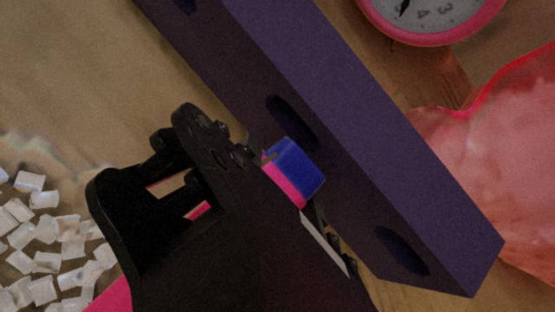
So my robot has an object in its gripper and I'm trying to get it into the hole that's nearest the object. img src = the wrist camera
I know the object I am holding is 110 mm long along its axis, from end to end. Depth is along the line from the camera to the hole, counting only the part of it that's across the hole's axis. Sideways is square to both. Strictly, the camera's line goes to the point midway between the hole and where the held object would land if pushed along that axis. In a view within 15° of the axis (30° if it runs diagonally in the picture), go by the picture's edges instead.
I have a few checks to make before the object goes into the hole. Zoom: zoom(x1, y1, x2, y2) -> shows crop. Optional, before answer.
zoom(240, 70, 400, 230)
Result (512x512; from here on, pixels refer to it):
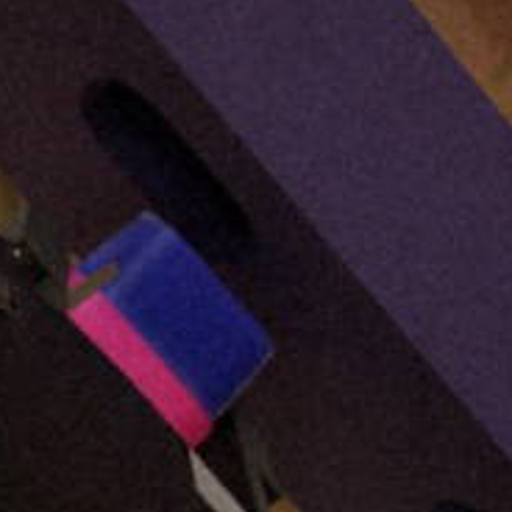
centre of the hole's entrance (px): [167, 175]
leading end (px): [208, 283]
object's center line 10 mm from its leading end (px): [148, 341]
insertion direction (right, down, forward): [0.65, -0.65, 0.39]
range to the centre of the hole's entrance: 14.9 cm
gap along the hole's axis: 6 mm
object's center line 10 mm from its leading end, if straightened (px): [154, 339]
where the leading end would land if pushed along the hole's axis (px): [241, 249]
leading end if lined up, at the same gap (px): [133, 207]

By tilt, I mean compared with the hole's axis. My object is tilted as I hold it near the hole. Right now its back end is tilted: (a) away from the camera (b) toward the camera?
a

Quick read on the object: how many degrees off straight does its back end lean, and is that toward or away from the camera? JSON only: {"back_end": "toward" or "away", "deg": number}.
{"back_end": "away", "deg": 14}
